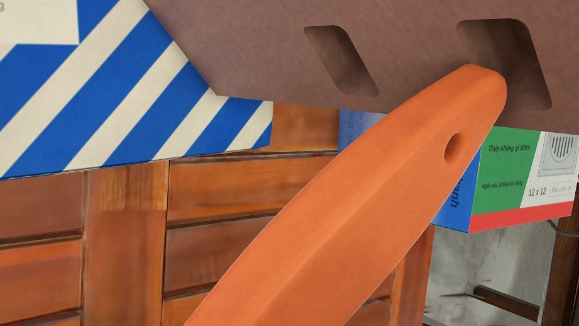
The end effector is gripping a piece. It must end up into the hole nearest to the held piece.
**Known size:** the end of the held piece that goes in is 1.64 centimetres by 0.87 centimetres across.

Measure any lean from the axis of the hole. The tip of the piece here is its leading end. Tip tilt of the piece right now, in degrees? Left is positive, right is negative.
-8°

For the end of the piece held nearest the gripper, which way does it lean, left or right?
left

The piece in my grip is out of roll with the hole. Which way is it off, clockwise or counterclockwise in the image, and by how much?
Clockwise, by 10°.

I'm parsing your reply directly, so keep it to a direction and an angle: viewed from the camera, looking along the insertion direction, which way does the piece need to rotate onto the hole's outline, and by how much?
counterclockwise 10°

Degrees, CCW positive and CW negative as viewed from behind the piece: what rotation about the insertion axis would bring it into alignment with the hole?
10°

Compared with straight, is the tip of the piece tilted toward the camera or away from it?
The tip is tilted 6° toward the camera.

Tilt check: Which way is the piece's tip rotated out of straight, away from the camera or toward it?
The tip is rotated 6° toward the camera.

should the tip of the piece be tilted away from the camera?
yes

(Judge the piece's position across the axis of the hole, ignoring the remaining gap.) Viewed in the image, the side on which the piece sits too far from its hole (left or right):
Left

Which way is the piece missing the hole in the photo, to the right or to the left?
It's missing it to the left.

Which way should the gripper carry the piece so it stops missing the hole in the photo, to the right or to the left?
It should carry it to the right.

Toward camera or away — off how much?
2.5 mm away from the camera.

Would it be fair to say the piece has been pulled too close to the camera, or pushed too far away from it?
pushed

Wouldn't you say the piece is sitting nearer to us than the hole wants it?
No
